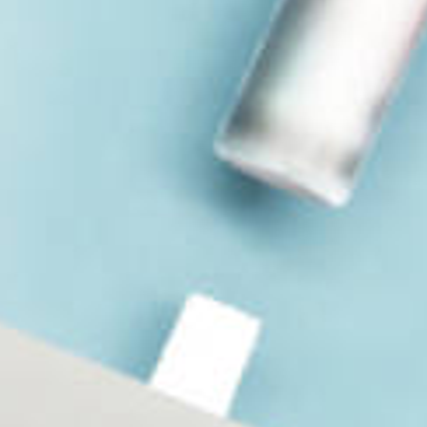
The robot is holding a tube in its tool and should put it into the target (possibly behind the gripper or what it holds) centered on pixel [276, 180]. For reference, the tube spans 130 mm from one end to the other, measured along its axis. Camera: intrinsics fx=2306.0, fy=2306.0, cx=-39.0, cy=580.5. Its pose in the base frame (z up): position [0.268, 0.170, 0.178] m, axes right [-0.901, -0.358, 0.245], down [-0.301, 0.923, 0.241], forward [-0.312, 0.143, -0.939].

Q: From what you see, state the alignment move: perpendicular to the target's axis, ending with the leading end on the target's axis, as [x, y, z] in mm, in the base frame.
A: [1.5, -0.1, 2.2]
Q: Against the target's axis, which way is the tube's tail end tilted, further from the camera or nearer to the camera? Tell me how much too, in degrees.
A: nearer, 2°
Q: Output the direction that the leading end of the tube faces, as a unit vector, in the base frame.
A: [-0.04, -1.00, -0.04]
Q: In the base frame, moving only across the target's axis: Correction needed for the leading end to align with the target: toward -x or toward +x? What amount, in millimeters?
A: +x, 1.5 mm
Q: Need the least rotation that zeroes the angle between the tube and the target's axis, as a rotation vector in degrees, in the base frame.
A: [-3, 0, -1]
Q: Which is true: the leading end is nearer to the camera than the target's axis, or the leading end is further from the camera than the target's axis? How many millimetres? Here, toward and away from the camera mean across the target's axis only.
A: Hard to tell from this view: somewhere between 0.0 mm and 14.0 mm further. I'd look again from closer, or from another side.
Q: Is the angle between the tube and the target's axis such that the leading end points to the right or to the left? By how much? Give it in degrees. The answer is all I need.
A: left, 2°
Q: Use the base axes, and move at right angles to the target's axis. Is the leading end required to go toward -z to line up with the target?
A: no
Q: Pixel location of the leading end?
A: [225, 308]
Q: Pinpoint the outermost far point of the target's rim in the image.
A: [274, 184]
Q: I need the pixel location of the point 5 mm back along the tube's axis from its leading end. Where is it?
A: [200, 367]
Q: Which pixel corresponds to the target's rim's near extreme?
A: [278, 175]
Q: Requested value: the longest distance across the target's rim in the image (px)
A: 120 px
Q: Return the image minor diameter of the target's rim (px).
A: 11 px
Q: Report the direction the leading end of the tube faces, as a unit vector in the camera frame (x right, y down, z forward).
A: [0.38, -0.92, -0.09]
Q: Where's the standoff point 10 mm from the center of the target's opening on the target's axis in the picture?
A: [221, 298]
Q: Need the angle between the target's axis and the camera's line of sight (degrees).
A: 85°
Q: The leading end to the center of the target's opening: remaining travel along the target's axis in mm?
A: 10.5 mm
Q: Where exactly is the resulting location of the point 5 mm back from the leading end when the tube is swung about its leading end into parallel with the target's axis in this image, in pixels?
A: [198, 366]
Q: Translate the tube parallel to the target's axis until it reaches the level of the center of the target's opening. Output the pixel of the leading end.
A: [282, 185]
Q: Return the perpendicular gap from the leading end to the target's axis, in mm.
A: 2.6 mm
